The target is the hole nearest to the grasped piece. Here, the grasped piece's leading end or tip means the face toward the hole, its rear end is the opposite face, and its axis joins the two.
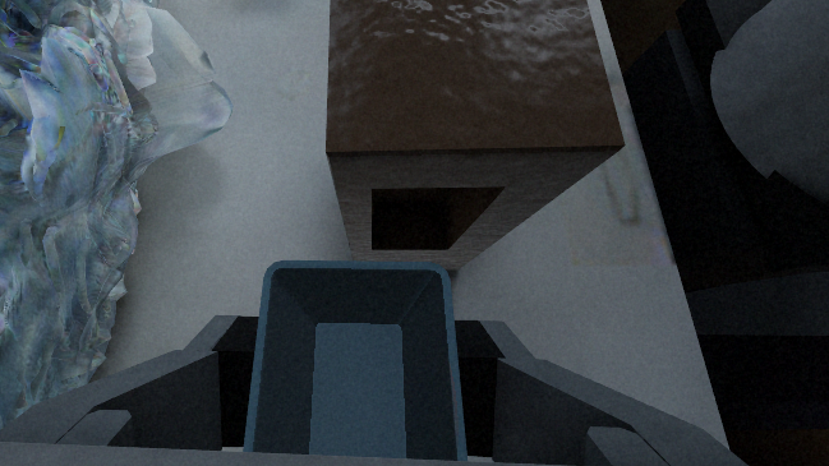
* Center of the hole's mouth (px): (420, 227)
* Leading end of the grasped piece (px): (357, 300)
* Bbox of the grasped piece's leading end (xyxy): [267, 259, 446, 320]
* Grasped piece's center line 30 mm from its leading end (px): (356, 444)
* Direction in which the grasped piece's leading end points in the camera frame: [0.03, -0.90, 0.43]
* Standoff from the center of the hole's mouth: 24.7 mm
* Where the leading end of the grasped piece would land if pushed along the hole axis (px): (357, 204)
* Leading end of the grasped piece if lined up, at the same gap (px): (424, 307)
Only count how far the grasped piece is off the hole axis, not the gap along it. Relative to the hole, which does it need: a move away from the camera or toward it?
away
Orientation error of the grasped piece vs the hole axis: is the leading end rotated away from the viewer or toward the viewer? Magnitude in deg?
Away, 6°
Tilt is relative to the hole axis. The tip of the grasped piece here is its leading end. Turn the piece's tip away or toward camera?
toward
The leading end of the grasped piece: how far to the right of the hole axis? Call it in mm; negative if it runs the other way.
-17.9
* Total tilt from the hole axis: 6°
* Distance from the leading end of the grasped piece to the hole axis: 29.7 mm
